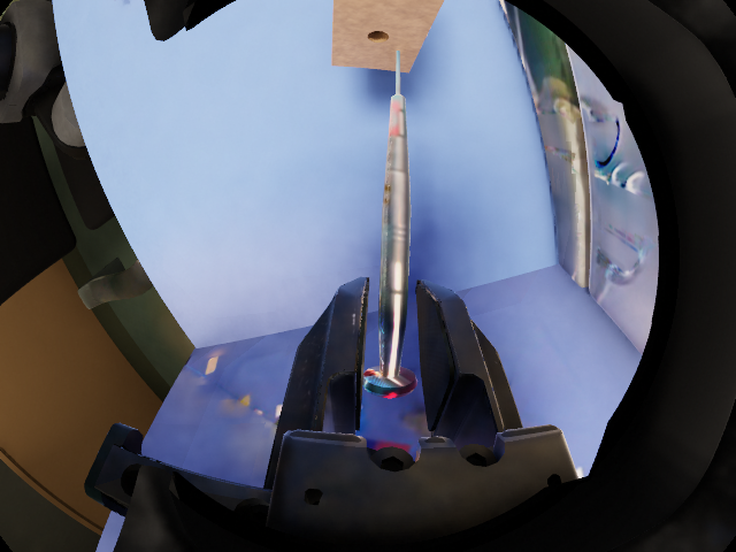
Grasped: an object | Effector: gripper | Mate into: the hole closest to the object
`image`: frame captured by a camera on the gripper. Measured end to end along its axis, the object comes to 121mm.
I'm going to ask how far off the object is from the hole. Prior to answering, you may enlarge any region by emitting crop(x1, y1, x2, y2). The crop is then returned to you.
crop(340, 0, 460, 120)
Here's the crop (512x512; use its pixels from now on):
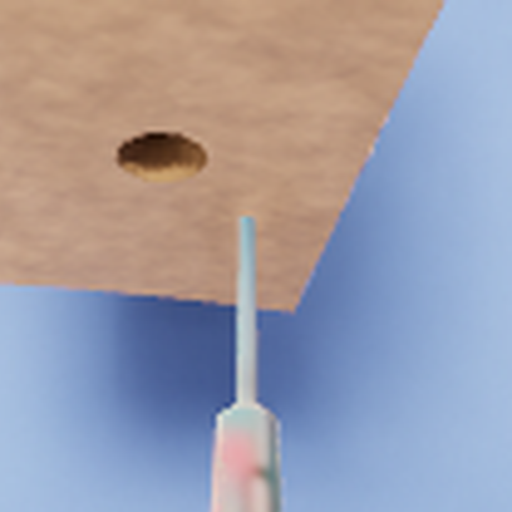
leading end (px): (247, 219)
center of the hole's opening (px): (161, 157)
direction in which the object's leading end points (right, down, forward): [0.02, -0.99, -0.17]
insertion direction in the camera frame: [0.04, -1.00, -0.08]
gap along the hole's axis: 0.8 mm
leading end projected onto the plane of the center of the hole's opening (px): (247, 213)
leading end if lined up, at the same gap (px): (161, 164)
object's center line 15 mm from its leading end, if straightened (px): (246, 363)
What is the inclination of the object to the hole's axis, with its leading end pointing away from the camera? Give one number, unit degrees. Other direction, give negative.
-5
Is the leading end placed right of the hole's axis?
yes
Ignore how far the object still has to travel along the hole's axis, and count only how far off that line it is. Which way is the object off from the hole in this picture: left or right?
right
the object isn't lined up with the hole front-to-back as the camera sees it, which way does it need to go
forward, toward the camera
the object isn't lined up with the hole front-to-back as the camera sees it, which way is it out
back, away from the camera
